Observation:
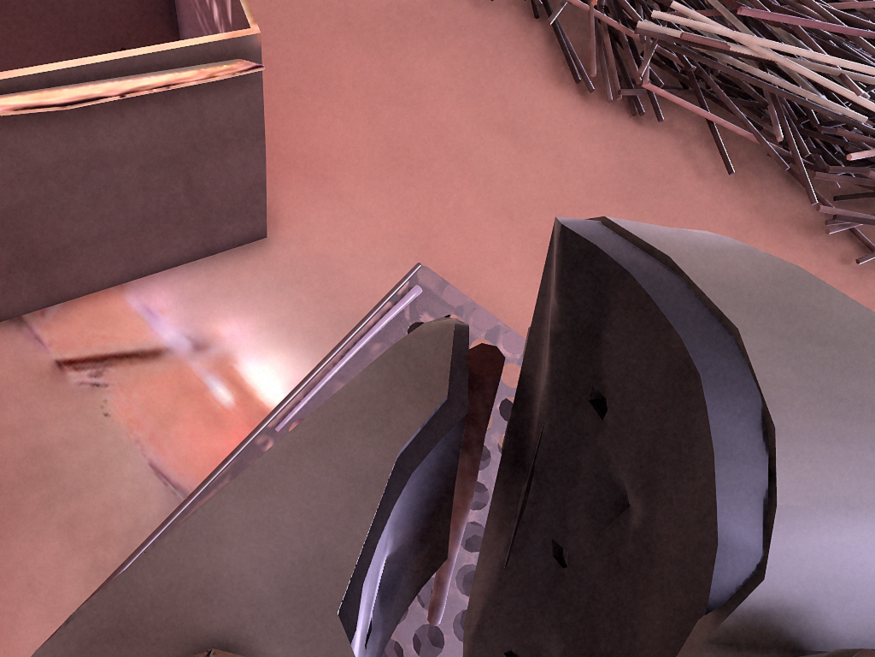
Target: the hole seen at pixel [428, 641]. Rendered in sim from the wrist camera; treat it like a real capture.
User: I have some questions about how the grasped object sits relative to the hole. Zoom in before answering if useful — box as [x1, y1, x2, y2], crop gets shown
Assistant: [360, 527, 490, 657]
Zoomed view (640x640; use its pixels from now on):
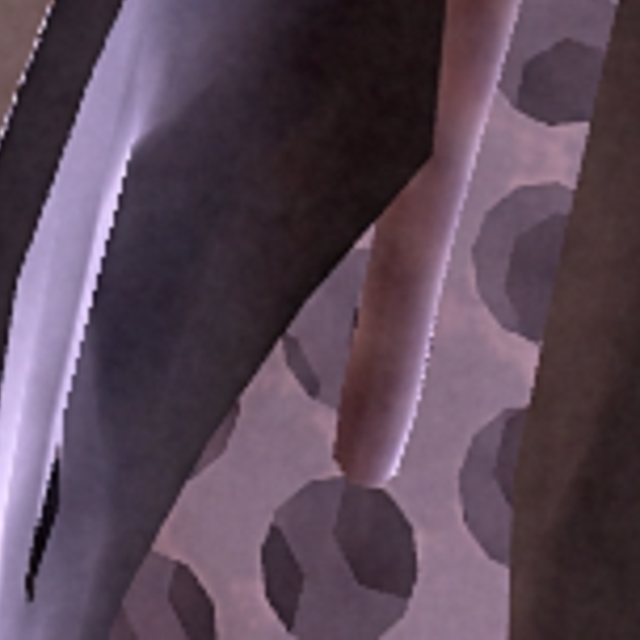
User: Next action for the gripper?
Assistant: Tilt the grasped object's tail end 7.0° right and 7.1° down in the image, pivoting on its leading end. Move the grasped object 4.5 mm down in the image. Then push it straight in.
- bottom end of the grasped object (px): (367, 451)
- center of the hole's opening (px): (340, 563)
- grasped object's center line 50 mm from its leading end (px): (423, 170)
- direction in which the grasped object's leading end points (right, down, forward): [-0.04, 0.55, 0.83]
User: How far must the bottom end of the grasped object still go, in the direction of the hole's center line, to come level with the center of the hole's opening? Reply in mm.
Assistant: Unclear from nearly end-on: probably 8 to 28 mm. A look from the side would help.
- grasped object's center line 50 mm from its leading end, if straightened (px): (602, 357)
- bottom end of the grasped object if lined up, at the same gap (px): (378, 554)
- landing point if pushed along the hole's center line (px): (331, 466)
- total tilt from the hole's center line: 10.0°
